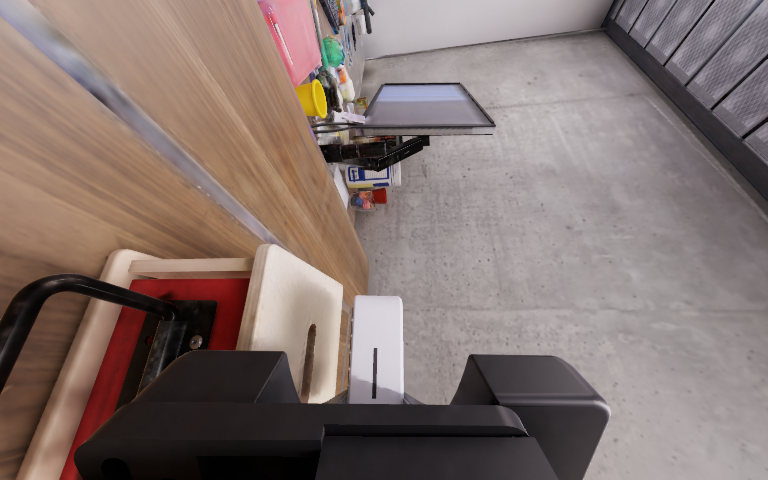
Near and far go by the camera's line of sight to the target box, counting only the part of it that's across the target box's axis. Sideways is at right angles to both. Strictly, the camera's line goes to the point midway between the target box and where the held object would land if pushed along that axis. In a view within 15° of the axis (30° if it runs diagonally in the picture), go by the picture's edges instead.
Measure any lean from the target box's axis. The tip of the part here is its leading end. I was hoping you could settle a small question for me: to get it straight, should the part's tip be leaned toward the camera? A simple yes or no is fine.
No
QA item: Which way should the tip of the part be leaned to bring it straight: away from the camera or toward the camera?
The tip should be leaned 10° away from the camera.
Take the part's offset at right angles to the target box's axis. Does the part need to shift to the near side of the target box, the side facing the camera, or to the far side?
far
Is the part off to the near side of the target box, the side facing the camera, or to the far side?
near
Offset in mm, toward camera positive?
22.2 mm
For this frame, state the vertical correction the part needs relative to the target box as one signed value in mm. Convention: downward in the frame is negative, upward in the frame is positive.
-3.5 mm
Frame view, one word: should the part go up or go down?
down
